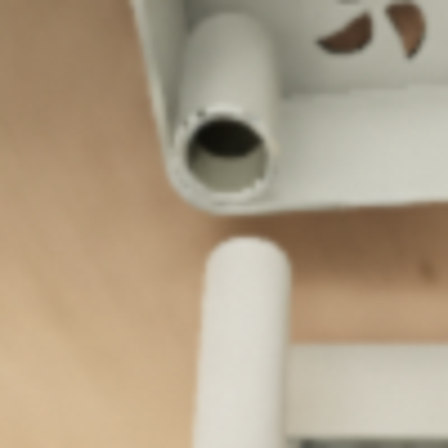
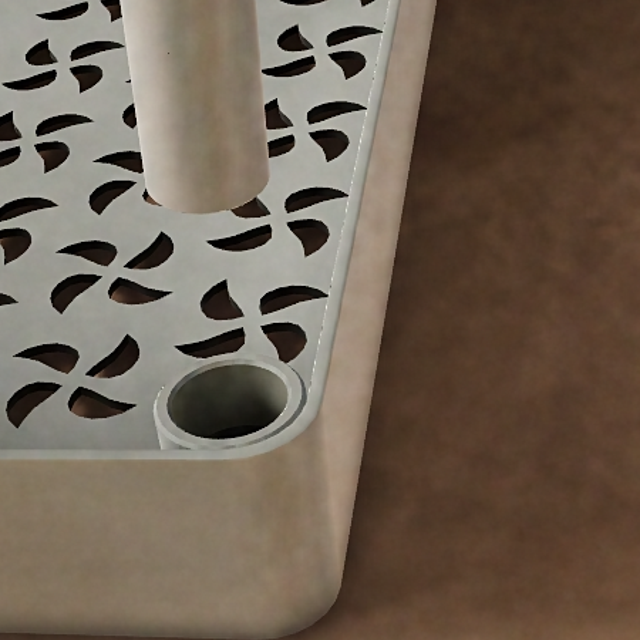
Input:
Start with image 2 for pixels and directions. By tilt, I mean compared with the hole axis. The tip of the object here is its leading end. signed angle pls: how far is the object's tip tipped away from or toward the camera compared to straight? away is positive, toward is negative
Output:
+1.6°

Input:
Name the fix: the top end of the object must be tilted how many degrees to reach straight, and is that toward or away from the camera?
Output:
1.6 degrees away from the camera

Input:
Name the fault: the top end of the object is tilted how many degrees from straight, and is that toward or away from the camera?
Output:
1.6 degrees toward the camera

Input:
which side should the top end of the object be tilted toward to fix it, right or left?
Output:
left

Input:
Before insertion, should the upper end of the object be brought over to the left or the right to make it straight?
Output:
left

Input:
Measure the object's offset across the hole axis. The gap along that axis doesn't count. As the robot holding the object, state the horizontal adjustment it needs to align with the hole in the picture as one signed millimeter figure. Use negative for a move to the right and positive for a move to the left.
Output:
+1.8 mm

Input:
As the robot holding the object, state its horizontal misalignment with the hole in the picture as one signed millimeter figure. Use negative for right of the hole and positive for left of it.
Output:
-1.8 mm

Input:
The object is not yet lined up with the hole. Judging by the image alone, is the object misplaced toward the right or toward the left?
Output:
Toward the right

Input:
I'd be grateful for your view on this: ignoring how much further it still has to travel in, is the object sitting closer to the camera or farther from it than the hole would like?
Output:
farther
